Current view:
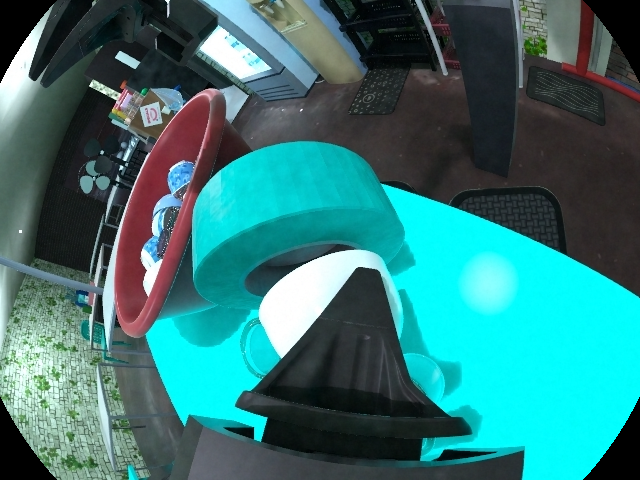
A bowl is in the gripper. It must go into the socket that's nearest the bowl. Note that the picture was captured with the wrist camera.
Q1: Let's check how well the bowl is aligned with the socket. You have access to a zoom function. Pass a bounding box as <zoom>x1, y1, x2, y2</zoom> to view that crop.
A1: <zoom>150, 130, 450, 430</zoom>
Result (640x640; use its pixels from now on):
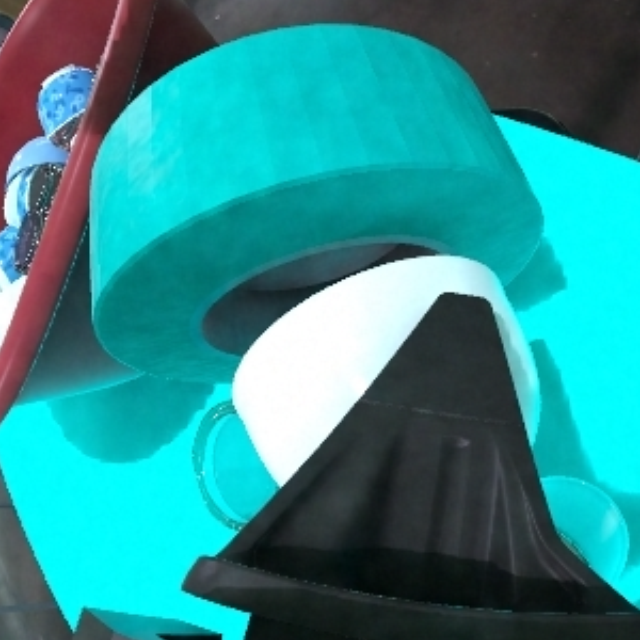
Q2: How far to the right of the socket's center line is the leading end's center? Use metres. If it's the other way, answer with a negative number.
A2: 0.0091
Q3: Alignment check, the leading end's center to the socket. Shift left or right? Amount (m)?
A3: 0.0091 m left
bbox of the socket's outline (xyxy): [200, 243, 451, 357]
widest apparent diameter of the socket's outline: 258 px
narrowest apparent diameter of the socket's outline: 96 px
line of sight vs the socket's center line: 69°
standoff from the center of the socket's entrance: 0.0237 m
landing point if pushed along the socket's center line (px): (352, 285)
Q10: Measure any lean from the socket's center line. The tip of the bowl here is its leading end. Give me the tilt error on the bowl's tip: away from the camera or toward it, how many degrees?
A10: Away from the camera, 13°
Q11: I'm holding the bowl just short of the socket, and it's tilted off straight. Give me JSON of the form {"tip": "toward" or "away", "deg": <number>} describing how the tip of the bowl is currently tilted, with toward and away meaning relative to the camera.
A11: {"tip": "away", "deg": 13}
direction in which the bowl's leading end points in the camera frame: [-0.38, -0.67, 0.64]
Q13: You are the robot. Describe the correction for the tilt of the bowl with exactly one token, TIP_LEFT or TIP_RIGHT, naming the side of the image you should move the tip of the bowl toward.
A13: TIP_RIGHT
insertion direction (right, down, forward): [-0.27, -0.84, 0.47]
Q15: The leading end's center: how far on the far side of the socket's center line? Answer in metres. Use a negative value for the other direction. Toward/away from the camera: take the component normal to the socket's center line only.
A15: -0.0159
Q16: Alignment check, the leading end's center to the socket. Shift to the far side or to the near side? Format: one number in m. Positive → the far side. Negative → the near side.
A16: 0.0159
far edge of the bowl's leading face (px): (390, 409)
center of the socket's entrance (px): (329, 311)
